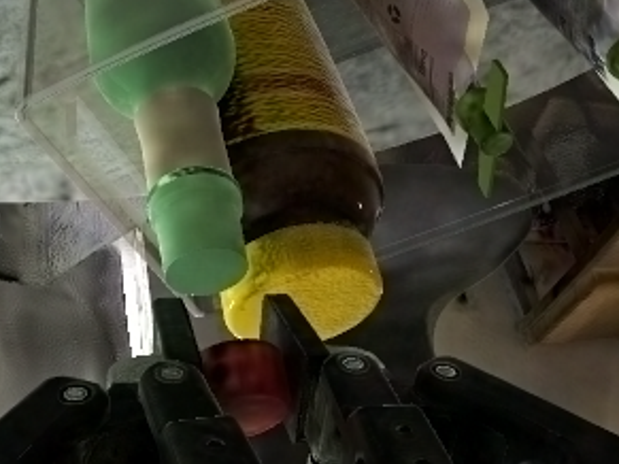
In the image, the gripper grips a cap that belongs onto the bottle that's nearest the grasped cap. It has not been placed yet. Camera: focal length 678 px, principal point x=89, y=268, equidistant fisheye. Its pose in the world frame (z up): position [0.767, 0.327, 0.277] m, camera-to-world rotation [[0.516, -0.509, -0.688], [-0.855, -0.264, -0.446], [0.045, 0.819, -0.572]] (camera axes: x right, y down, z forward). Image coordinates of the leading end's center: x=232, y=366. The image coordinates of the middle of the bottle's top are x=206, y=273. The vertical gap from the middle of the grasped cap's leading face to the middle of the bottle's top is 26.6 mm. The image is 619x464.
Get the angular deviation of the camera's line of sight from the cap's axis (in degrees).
60
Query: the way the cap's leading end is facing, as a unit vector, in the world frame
[-0.08, -0.05, -1.00]
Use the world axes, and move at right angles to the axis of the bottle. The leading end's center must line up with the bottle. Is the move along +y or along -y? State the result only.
+y
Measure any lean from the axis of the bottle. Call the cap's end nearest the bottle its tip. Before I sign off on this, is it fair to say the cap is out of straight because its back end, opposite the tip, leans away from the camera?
No
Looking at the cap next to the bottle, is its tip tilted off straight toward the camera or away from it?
Its tip is tilted off away from the camera.
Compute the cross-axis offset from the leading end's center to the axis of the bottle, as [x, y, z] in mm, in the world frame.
[-1.4, 1.8, 0.0]
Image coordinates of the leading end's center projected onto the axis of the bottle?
x=222, y=367
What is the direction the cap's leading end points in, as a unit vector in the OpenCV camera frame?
[-0.04, -0.76, 0.64]
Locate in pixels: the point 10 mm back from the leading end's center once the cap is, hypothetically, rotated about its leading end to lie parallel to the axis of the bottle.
x=238, y=406
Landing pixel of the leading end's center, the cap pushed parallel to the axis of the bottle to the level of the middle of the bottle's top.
x=215, y=272
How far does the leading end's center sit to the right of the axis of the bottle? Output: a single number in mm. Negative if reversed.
2
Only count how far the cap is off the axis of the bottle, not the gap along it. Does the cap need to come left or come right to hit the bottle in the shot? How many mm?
Left, 2 mm
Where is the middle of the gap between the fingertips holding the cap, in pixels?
x=218, y=328
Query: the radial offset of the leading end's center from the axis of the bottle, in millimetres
2
